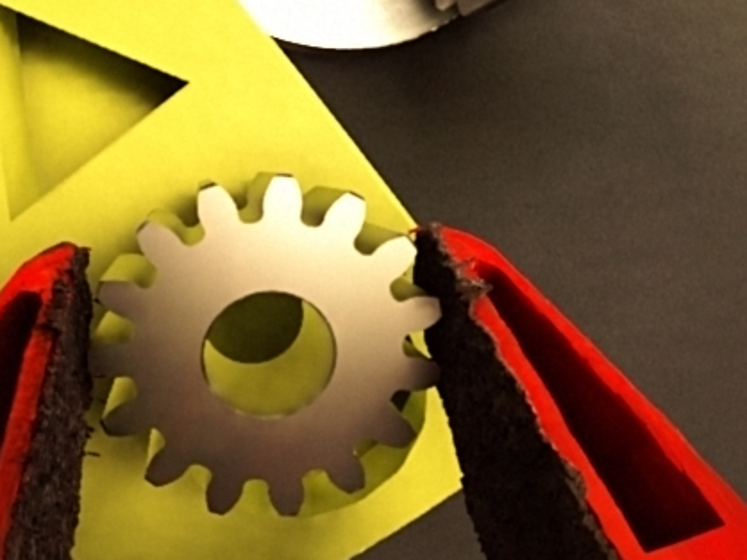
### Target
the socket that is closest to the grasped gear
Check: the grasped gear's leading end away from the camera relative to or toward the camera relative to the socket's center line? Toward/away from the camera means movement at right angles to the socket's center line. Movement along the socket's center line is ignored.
toward

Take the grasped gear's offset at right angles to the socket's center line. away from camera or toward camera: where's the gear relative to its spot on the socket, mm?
toward camera, 17.2 mm

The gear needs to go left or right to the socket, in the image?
Right

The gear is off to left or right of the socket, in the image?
Left

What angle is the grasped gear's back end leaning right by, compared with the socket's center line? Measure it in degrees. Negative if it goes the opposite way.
7

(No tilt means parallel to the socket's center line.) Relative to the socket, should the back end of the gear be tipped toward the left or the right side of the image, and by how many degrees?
Toward the left side, 7 degrees

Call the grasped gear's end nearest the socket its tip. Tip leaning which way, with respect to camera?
Away from the camera.

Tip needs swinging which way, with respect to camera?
Toward the camera.

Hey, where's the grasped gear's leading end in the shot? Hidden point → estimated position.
(252, 314)

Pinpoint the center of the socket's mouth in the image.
(293, 405)

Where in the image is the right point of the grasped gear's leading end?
(393, 317)

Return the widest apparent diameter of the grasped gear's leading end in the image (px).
285 px

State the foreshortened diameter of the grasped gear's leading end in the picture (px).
273 px

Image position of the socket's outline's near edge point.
(304, 276)

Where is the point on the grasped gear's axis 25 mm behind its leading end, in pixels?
(269, 355)

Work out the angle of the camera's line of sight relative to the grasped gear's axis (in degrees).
12°

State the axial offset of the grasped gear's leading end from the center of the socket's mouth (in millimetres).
7.1 mm

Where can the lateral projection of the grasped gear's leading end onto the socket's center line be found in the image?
(293, 423)

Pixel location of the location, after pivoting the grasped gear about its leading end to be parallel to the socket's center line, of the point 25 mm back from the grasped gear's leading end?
(240, 372)

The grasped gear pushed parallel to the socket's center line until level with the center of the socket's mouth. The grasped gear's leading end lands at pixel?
(254, 302)
